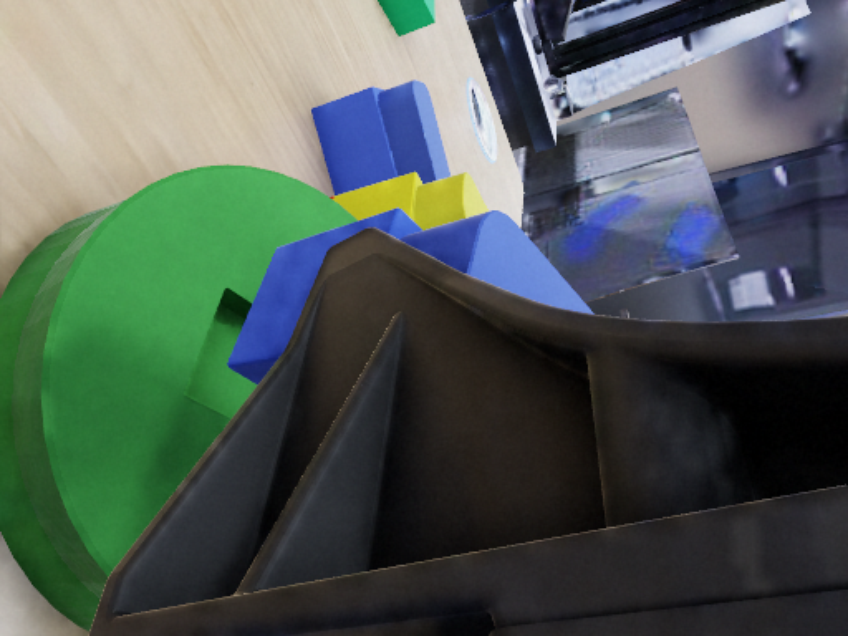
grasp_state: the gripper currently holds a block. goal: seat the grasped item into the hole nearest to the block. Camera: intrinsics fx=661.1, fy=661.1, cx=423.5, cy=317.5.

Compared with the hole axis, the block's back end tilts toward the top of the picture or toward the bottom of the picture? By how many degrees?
4° down

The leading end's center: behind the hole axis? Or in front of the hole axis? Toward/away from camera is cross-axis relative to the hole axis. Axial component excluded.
in front

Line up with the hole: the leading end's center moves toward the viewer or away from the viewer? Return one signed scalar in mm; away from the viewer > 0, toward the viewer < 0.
16

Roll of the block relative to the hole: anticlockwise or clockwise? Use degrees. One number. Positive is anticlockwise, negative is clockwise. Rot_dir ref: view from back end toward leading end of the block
-1

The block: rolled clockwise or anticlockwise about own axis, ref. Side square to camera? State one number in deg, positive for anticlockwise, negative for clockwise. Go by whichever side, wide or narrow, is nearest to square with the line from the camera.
-33
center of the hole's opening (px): [295, 389]
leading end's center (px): [349, 369]
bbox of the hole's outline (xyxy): [182, 286, 379, 481]
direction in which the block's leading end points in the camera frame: [-0.76, 0.14, 0.63]
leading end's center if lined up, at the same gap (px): [393, 367]
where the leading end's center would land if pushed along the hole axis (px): [251, 393]
